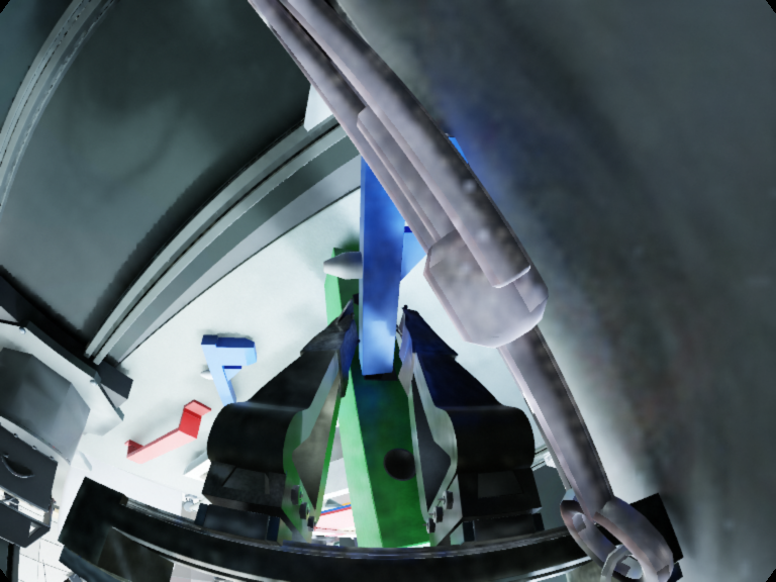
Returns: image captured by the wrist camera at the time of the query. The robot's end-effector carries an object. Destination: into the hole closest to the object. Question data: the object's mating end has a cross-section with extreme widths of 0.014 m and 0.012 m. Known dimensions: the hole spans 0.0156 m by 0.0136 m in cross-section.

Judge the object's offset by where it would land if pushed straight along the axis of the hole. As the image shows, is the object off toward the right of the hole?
No
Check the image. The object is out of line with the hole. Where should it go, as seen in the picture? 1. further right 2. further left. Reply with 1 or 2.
1
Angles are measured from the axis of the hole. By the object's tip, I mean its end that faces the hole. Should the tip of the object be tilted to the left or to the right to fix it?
The tip should be tilted to the left.
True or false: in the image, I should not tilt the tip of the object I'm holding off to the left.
False
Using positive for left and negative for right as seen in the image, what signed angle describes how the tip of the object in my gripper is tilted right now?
-15.0°
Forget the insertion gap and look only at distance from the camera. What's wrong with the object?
Too close to the camera.
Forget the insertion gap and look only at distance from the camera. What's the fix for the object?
Move it away from the camera.
